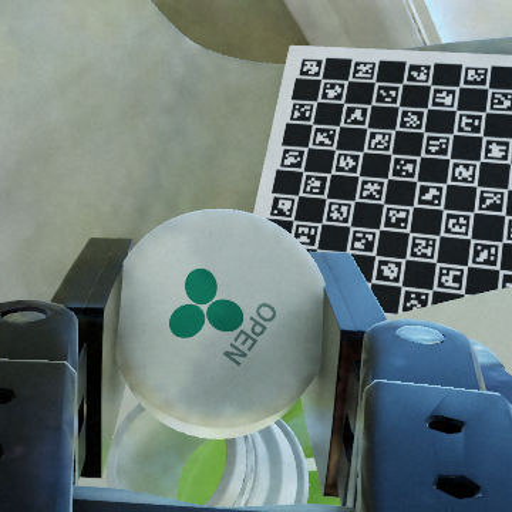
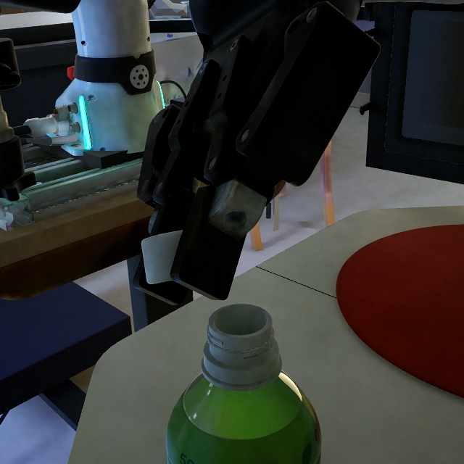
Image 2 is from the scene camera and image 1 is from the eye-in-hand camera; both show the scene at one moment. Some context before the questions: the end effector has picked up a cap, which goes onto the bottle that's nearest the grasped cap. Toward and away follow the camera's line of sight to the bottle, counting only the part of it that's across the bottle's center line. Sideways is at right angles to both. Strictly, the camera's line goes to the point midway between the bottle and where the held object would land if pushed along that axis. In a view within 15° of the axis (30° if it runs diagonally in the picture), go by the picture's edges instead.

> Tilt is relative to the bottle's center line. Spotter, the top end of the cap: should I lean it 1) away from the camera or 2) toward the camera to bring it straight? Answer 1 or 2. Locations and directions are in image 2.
2
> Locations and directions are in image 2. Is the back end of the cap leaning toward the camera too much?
No
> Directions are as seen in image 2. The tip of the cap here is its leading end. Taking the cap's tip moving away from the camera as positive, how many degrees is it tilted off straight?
-29.0°
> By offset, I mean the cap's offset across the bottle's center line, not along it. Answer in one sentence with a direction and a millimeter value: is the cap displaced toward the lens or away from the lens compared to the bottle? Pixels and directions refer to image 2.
It is displaced 5.4 mm away from the lens.
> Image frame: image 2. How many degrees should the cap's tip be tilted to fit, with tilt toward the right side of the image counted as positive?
-6.9°
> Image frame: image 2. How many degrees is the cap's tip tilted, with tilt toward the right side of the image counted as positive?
6.9°
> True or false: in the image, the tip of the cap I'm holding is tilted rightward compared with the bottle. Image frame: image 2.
True
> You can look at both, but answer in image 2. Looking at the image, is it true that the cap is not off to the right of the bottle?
Yes
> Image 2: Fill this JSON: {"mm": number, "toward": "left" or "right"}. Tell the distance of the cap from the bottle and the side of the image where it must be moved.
{"mm": 20.0, "toward": "right"}
